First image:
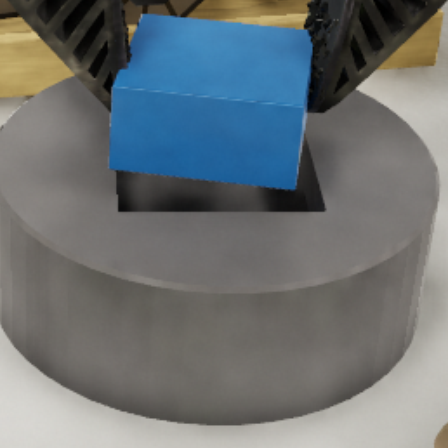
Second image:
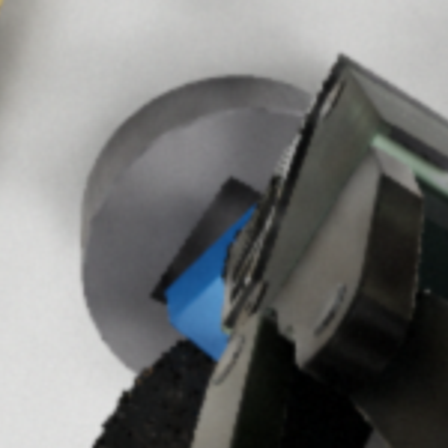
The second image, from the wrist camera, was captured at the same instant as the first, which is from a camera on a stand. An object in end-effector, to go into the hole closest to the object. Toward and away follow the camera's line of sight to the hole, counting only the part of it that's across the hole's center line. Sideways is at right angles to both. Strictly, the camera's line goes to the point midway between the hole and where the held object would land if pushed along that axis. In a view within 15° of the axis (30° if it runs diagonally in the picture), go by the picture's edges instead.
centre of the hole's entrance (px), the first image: [213, 157]
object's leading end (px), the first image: [212, 139]
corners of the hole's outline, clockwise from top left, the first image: [110, 109], [298, 108], [326, 211], [118, 212]
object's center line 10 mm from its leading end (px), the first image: [217, 70]
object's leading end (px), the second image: [259, 285]
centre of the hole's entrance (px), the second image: [250, 270]
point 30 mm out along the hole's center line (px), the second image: [287, 362]
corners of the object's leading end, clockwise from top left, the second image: [164, 290], [261, 196], [351, 281], [257, 366]
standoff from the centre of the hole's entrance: 3.8 mm
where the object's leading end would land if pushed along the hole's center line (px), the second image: [255, 275]
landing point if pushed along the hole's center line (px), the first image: [210, 163]

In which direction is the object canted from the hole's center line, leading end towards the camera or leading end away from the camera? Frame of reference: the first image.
towards

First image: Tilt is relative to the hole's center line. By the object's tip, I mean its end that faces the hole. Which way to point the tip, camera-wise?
Away from the camera.

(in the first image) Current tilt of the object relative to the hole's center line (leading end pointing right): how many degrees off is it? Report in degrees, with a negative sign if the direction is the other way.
0

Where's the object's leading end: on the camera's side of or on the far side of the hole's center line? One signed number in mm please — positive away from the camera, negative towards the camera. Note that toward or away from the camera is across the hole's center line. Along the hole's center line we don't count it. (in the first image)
-1.5

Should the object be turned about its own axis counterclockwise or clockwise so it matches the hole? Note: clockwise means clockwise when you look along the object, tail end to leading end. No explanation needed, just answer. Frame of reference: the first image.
counterclockwise

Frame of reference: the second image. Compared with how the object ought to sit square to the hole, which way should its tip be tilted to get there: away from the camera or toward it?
Toward it

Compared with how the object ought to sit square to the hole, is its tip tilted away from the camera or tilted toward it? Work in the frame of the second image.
Away from the camera
